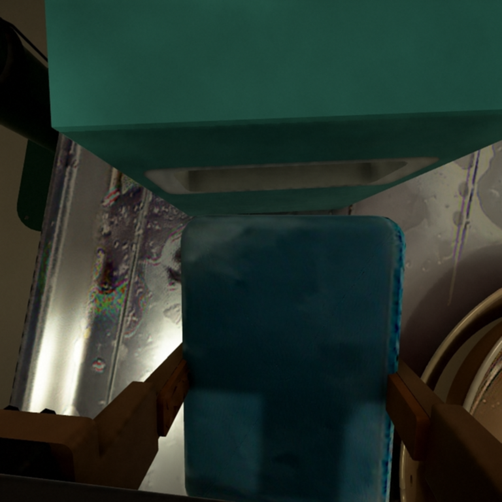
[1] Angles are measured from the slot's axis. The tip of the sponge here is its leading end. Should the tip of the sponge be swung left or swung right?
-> It should be swung left.

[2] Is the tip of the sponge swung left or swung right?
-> It's swung right.

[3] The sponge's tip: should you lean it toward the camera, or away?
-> away
